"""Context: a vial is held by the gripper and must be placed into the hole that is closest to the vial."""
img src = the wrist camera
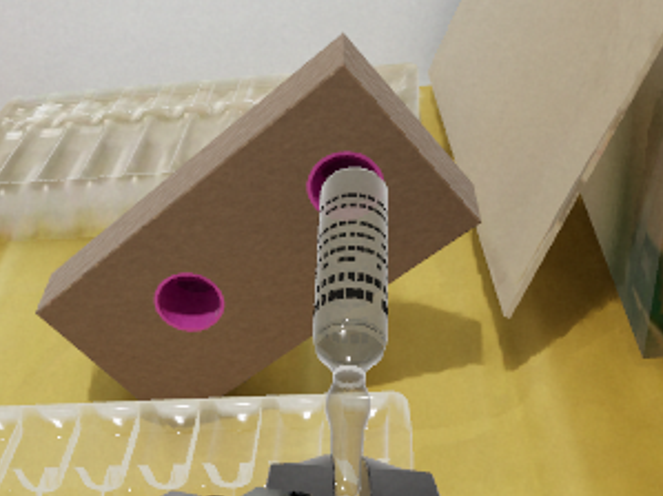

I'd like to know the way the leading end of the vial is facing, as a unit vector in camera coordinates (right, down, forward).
[0.08, -0.80, 0.60]
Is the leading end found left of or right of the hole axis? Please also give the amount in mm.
right, 2.4 mm
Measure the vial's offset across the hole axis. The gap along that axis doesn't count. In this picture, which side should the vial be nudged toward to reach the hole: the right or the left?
It should be nudged toward the left.
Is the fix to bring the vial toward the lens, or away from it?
Away from the lens, 1.8 mm.
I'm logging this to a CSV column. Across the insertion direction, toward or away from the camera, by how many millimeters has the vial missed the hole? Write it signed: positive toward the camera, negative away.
1.8
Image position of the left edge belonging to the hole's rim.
(310,187)
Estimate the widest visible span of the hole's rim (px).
70 px
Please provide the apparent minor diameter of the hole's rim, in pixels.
62 px
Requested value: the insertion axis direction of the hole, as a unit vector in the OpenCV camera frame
[0.07, -0.59, 0.80]
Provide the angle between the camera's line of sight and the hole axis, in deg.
28°
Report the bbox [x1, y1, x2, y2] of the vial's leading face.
[321, 165, 387, 212]
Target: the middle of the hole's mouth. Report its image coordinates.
(345,186)
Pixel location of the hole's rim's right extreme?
(380,186)
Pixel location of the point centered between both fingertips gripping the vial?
(345,466)
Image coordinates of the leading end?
(354,189)
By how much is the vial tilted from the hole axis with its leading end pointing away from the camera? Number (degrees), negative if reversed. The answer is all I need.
-17
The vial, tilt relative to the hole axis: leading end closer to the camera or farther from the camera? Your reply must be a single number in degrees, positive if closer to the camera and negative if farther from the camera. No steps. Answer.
17
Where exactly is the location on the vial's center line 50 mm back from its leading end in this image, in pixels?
(350,337)
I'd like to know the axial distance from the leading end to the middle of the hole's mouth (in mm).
4.9 mm
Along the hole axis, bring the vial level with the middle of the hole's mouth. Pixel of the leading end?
(354,180)
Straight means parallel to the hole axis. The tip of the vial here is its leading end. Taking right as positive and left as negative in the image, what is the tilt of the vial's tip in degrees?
2°
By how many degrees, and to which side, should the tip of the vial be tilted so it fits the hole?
2° to the left
